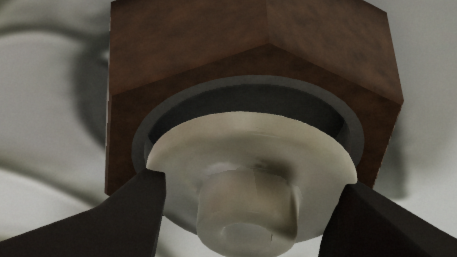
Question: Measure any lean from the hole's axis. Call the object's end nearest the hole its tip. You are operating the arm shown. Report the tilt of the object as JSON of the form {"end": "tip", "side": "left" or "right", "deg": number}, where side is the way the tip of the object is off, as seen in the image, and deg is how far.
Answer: {"end": "tip", "side": "right", "deg": 7.5}
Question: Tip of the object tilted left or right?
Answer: Right
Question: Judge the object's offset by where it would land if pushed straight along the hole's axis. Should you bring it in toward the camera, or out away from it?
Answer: Out away from it
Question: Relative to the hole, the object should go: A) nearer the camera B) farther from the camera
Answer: B
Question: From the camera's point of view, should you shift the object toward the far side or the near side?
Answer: The far side
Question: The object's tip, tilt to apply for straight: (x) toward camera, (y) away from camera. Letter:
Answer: y
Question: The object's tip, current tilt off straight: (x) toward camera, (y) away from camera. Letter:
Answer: x
